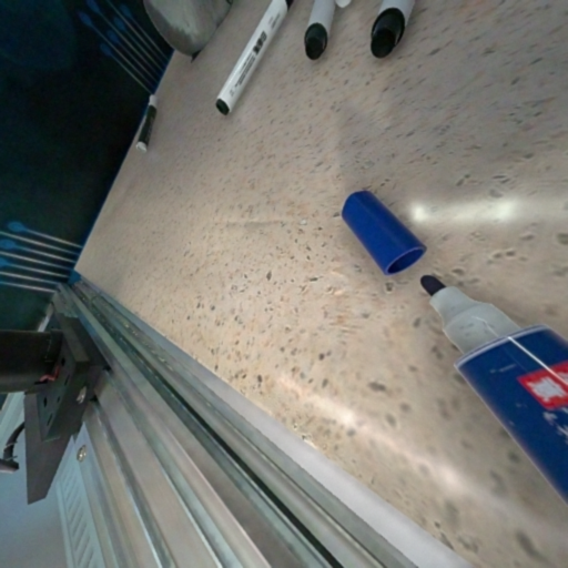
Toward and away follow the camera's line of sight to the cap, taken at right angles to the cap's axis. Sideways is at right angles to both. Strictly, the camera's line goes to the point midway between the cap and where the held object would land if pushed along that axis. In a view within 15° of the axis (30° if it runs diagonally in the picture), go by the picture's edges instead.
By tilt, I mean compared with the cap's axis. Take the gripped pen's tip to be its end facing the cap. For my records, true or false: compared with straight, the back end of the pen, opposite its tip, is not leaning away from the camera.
True
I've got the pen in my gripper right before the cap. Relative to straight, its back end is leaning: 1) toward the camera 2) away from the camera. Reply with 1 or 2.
1
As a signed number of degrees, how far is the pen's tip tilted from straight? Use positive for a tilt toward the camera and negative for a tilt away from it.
-13°
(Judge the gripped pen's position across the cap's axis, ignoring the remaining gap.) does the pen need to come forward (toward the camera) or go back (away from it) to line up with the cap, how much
back, 5.0 mm
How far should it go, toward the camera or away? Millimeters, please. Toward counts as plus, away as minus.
-5.0 mm
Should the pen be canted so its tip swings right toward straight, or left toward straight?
Right
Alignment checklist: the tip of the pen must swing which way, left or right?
right
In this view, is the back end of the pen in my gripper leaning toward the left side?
No
